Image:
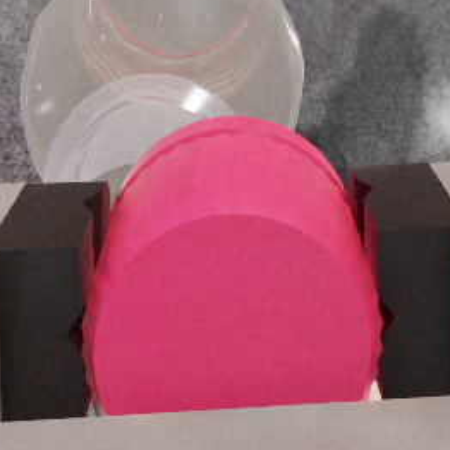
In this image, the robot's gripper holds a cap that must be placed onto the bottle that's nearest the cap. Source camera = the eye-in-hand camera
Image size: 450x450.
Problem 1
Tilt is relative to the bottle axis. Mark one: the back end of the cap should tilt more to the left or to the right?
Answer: right

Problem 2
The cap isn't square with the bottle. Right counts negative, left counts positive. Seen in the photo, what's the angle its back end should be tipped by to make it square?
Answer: -3°

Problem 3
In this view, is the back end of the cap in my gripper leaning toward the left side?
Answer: Yes

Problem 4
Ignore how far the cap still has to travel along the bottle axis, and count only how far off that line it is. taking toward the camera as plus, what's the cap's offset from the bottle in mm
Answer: +3 mm

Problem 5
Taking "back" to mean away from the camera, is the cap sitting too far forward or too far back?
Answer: too far forward

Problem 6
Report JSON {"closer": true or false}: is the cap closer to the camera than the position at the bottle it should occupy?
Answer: {"closer": true}

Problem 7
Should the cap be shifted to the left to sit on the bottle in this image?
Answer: Yes

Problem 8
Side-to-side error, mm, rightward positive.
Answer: 12 mm
